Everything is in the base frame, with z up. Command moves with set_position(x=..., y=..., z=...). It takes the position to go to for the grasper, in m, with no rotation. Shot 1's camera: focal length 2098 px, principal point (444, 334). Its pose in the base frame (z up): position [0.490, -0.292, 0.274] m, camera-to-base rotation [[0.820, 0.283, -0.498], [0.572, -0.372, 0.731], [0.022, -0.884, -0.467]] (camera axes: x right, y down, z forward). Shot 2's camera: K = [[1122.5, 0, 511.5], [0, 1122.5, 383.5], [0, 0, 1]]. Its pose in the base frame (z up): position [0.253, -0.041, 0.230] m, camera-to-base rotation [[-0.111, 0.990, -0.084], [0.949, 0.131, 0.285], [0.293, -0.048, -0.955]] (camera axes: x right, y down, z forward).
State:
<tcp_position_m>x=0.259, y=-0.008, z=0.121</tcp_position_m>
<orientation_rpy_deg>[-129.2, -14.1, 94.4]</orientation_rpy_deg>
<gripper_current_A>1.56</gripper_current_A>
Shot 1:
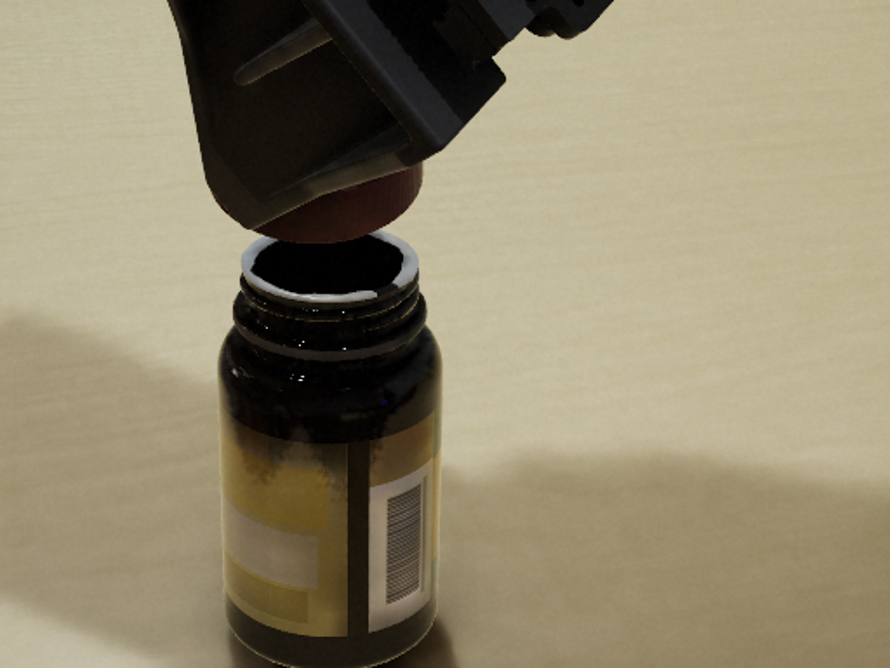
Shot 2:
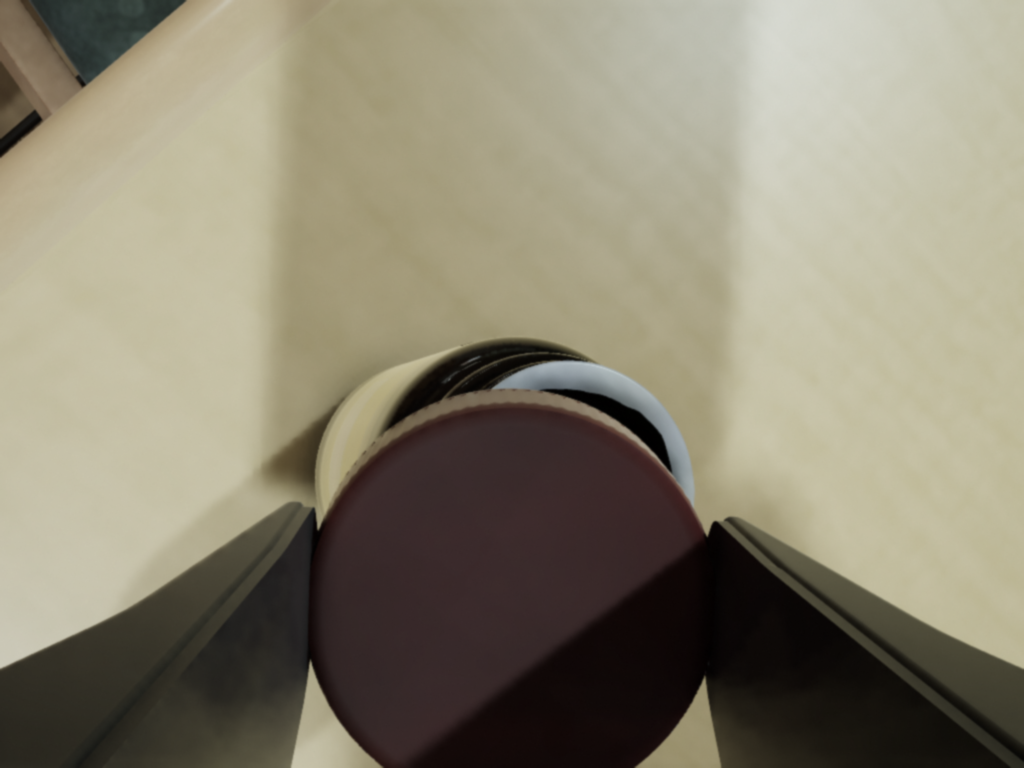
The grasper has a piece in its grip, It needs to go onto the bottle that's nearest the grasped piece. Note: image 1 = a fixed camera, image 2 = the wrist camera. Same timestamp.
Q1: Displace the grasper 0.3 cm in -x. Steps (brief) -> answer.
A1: Now at x=0.259, y=-0.008, z=0.121
Move by x=-0.003, y=0.000, z=0.000
x: 0.259 - 0.003 = 0.256
y: -0.008 + 0.000 = -0.008
z: 0.121 + 0.000 = 0.121
Answer: set_position(x=0.256, y=-0.008, z=0.121)

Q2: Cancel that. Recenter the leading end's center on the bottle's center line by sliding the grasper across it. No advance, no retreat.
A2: set_position(x=0.250, y=0.008, z=0.121)
